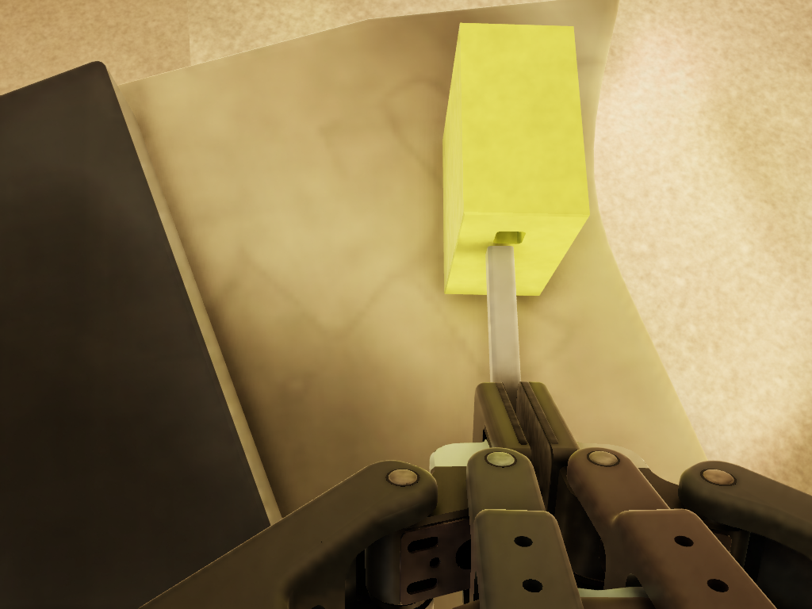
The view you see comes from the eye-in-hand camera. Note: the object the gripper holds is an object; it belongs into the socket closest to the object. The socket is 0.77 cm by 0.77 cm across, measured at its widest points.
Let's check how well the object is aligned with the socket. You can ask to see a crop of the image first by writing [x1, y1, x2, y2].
[430, 200, 600, 370]
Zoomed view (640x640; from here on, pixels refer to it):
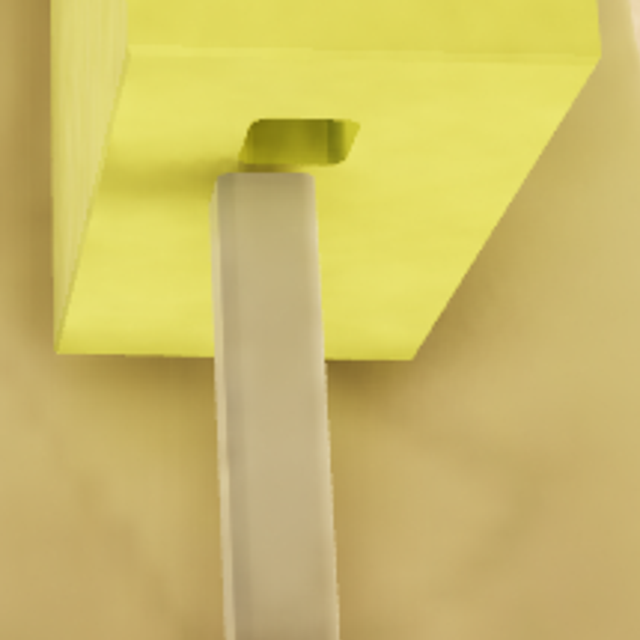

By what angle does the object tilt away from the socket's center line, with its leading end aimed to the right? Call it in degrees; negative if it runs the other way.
0

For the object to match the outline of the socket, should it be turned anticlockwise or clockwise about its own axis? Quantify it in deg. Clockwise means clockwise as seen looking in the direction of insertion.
2° clockwise

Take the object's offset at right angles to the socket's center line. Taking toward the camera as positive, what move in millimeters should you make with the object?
5.3 mm

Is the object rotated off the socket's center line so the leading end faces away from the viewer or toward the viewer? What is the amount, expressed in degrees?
1° away
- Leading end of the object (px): [261, 193]
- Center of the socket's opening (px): [298, 142]
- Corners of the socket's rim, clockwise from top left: [252, 117], [364, 120], [342, 166], [235, 163]
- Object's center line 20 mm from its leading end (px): [273, 456]
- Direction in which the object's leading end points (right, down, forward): [0.01, -0.94, 0.35]
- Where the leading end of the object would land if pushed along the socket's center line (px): [260, 175]
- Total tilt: 1°
